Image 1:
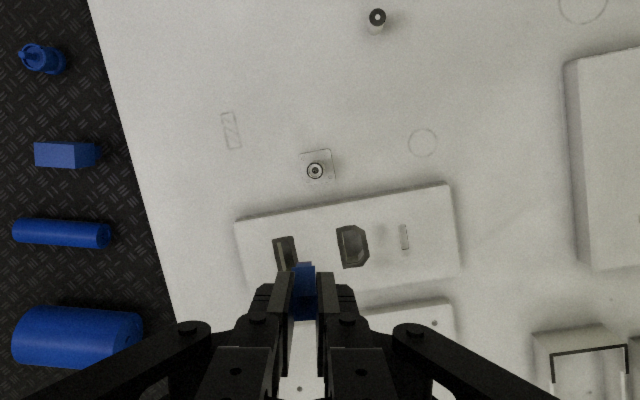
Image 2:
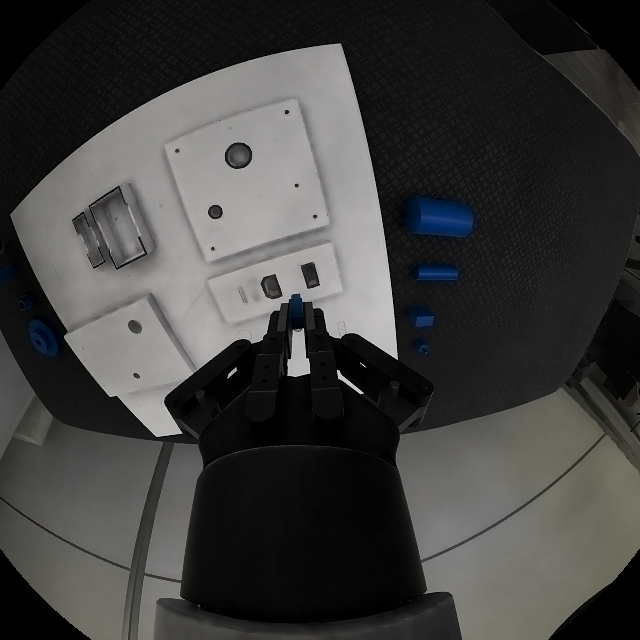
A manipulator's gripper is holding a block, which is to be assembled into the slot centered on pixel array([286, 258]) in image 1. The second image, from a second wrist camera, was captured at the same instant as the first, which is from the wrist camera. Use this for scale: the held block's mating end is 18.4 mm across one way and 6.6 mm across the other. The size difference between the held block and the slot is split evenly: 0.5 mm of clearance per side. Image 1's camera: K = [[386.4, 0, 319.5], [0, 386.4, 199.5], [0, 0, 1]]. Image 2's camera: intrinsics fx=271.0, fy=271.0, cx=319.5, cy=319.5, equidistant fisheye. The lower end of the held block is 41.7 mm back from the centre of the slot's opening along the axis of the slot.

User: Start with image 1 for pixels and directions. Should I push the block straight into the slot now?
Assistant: Not yet. Tilt the block's back end 4 deg left and 2 deg away from the camera, pivoting on its leading end. Twist it 6 deg counterclockwise, as seen from its back end. Move the block 12.6 mm left and 8.8 mm away from the camera. Then push it straight in.
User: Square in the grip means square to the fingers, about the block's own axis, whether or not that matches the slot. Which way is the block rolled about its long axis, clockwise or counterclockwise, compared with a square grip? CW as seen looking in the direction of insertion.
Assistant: Counterclockwise
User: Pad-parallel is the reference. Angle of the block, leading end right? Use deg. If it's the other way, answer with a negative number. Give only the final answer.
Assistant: 0
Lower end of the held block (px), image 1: (305, 281)
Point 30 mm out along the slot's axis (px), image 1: (277, 279)
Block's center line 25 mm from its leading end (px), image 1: (304, 307)
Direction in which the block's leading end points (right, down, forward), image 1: [-0.02, -0.17, 0.98]
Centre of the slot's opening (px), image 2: (310, 275)
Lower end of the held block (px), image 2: (297, 304)
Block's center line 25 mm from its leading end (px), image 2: (297, 322)
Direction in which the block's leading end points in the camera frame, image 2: [-0.06, -0.55, 0.83]
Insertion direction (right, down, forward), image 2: [-0.14, -0.53, 0.83]
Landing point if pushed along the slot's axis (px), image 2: (294, 281)
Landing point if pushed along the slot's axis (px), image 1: (313, 251)
